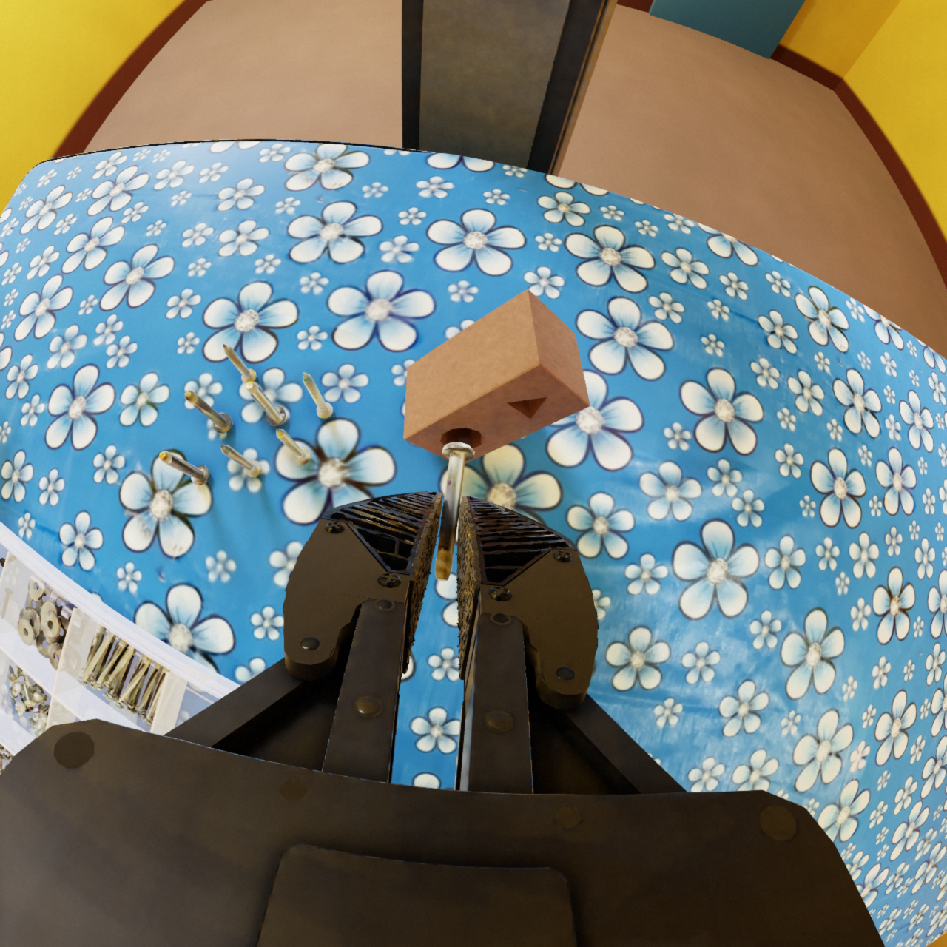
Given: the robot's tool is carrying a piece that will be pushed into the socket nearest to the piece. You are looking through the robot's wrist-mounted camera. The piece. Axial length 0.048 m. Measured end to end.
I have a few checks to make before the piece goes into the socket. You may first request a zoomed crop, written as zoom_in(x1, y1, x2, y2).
zoom_in(340, 360, 570, 590)
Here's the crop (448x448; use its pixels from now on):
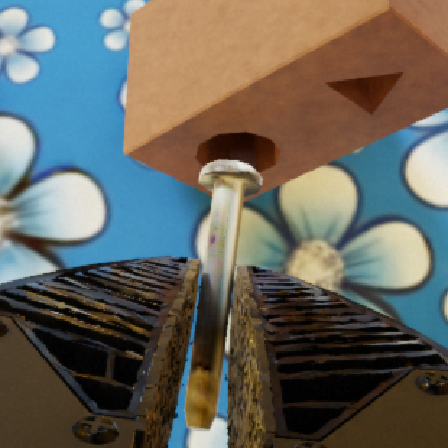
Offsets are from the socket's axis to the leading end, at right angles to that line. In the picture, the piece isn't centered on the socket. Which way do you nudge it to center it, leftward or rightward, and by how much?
Rightward, 1 mm
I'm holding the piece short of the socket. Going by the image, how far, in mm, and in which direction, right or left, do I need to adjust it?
1 mm, right
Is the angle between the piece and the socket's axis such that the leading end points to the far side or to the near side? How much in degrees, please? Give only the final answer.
6° to the near side
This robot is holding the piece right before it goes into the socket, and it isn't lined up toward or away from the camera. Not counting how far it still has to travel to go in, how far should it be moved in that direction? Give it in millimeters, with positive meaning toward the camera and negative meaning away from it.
-7 mm
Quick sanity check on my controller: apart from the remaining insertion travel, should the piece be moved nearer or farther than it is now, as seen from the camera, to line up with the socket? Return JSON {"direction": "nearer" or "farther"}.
{"direction": "farther"}
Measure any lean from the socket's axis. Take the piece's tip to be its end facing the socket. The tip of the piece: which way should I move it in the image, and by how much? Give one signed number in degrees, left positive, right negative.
8°
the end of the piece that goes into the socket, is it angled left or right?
right
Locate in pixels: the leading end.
(232, 167)
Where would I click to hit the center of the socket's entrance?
(238, 154)
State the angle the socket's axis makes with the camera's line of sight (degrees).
59
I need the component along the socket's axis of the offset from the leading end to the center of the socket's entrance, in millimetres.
7
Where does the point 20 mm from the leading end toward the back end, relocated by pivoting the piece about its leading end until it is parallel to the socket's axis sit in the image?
(234, 267)
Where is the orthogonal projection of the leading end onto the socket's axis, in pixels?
(238, 185)
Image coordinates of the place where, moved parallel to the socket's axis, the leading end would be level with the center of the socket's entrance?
(231, 136)
